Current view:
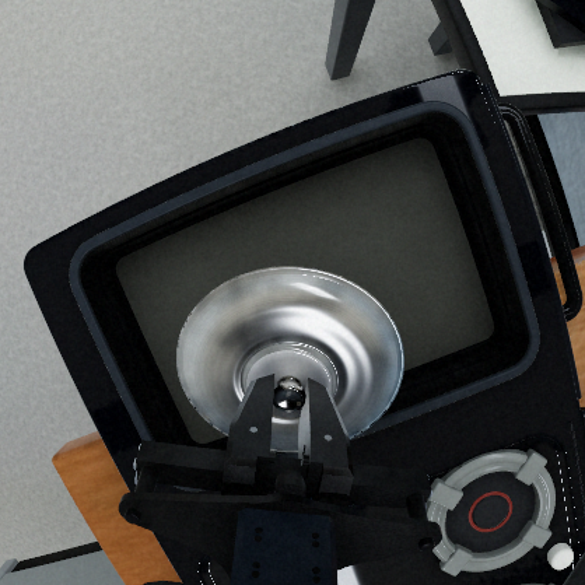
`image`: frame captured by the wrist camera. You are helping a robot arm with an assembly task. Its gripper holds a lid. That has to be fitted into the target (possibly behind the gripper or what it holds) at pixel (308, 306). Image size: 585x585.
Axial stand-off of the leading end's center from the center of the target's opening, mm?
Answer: Can't tell exactly when looking along the axis: about 31 to 58 mm. A look from the side would help.
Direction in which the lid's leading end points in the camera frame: [0.05, -0.58, 0.81]
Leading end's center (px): (289, 369)
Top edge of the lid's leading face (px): (290, 265)
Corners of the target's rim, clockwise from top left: (67, 260), (454, 102), (537, 359), (176, 490)
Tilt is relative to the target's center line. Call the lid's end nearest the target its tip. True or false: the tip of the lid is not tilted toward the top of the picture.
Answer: False
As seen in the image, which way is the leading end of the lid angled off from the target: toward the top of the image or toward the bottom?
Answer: top
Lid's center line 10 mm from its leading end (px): (289, 384)
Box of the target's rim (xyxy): [67, 102, 537, 490]
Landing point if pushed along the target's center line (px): (291, 343)
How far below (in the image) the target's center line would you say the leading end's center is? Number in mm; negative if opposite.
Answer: 19.1
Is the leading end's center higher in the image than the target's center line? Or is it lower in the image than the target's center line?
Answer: Lower
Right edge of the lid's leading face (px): (403, 371)
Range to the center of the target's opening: 26.3 cm
